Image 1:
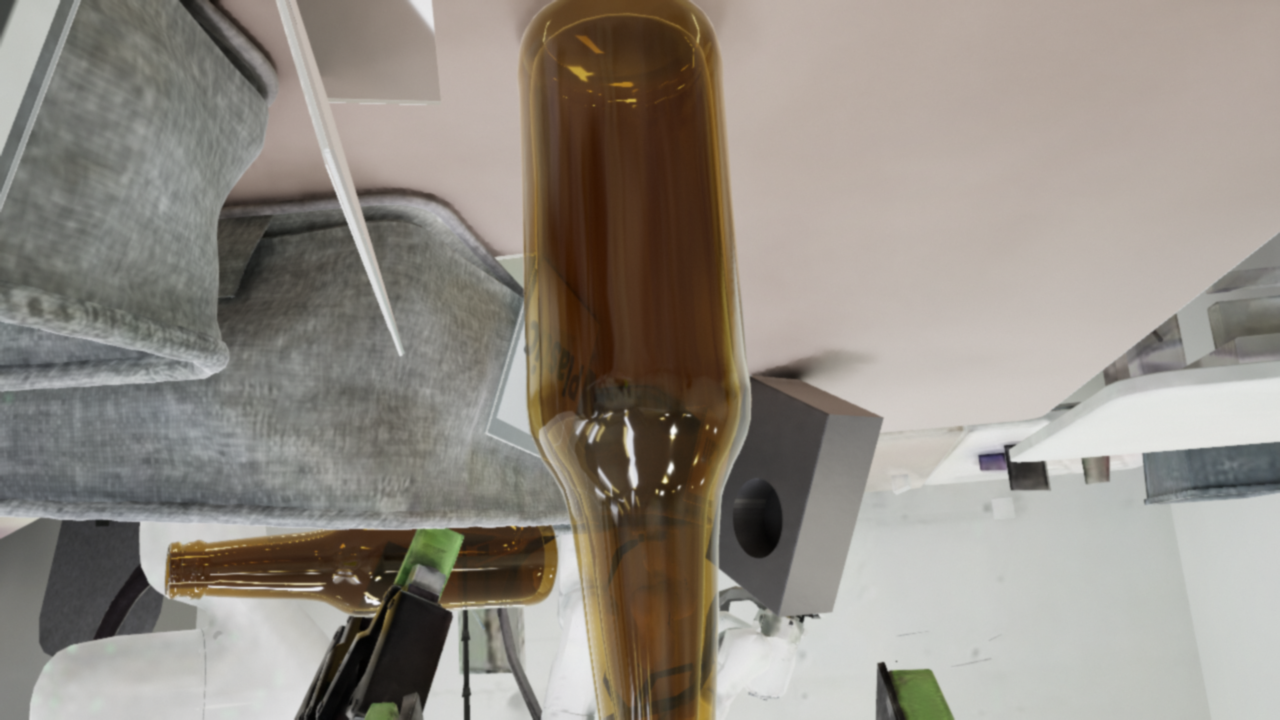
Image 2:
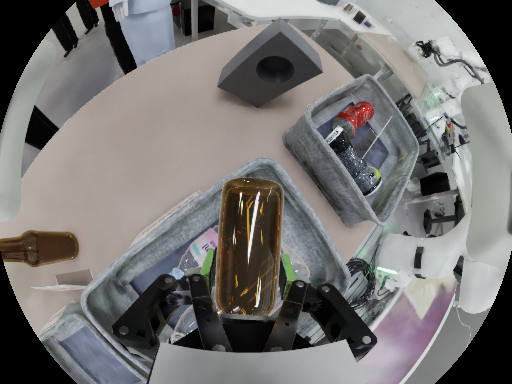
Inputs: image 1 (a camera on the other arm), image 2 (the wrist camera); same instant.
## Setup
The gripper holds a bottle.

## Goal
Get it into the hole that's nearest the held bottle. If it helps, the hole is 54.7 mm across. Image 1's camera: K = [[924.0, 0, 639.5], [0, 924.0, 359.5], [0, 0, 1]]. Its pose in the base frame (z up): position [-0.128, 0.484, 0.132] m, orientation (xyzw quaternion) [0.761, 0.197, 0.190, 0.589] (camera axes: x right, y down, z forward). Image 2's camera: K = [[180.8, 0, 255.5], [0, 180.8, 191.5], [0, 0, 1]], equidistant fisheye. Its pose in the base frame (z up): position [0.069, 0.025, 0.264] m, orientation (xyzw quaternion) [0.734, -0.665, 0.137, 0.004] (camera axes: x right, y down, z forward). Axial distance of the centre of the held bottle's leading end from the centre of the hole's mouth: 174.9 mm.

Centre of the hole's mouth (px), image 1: (756, 517)
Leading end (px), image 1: (541, 557)
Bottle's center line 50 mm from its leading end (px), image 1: (457, 560)
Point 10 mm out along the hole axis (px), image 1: (745, 518)
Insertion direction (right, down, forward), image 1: [0.85, 0.08, 0.52]
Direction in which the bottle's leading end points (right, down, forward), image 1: [0.86, 0.08, 0.51]
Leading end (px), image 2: (253, 183)
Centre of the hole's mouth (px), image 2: (275, 70)
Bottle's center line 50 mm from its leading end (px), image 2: (249, 242)
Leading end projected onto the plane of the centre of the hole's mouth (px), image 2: (264, 56)
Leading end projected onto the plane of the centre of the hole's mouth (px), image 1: (779, 548)
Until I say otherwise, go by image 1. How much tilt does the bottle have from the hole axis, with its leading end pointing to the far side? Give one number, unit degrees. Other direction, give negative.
-0.8
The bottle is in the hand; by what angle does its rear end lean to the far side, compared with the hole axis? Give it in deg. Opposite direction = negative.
0.8
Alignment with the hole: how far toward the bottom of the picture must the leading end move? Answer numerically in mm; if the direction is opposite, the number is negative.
-20.7
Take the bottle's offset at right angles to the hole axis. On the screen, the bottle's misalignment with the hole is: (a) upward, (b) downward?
(b) downward
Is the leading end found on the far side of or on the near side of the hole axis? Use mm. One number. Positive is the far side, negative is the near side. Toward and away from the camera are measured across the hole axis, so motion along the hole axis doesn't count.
-22.0
